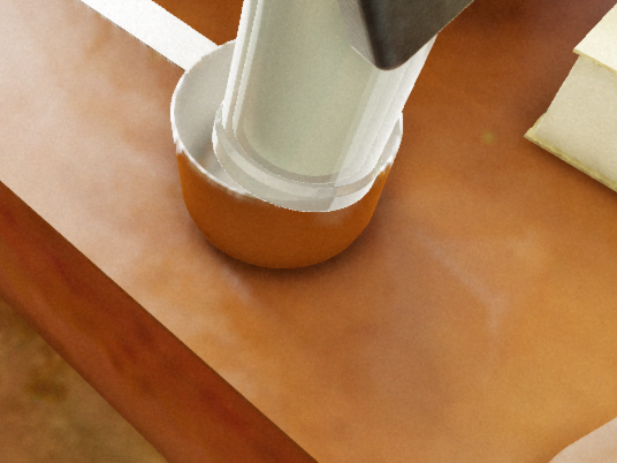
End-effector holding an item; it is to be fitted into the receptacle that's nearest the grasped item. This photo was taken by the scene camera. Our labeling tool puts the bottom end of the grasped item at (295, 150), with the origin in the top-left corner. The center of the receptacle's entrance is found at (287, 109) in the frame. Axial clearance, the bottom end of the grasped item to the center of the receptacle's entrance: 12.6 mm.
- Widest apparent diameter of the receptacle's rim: 225 px
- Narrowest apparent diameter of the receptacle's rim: 163 px
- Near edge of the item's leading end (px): (290, 210)
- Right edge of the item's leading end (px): (375, 170)
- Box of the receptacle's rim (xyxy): [174, 35, 399, 199]
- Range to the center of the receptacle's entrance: 15.1 cm
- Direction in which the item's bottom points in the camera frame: [-0.22, 0.60, 0.77]
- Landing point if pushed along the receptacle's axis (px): (289, 190)

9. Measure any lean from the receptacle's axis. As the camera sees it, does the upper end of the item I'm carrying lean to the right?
Yes

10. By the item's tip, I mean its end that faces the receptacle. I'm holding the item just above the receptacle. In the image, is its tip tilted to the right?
No

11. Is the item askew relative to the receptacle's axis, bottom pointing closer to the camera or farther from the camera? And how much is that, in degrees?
8° closer

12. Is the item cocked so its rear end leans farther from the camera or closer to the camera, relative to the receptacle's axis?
Farther

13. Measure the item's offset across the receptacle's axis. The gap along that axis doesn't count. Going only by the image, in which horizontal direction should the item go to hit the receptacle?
Leftward

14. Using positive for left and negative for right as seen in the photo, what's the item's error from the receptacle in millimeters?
-3 mm

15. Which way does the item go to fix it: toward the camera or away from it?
Away from the camera, 24 mm.
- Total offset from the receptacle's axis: 24 mm
